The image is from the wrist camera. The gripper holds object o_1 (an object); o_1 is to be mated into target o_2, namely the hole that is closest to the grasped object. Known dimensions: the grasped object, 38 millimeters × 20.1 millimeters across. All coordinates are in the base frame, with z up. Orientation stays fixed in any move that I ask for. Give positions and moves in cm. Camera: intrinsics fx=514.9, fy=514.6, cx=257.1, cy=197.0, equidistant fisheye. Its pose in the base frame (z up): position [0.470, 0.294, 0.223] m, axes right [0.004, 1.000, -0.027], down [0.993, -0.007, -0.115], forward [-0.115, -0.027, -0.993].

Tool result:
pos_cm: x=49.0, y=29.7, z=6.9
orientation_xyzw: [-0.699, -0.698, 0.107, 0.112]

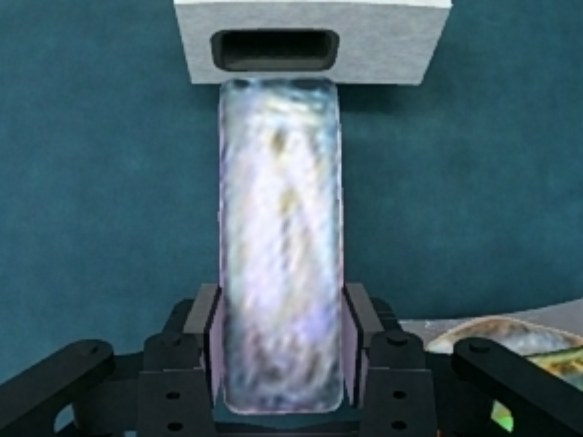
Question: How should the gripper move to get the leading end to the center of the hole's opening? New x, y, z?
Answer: x=47.6, y=29.6, z=6.5
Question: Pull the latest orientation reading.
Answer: [-0.699, -0.698, 0.107, 0.112]
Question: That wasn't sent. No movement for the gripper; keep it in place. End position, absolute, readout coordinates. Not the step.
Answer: x=49.0, y=29.7, z=6.9
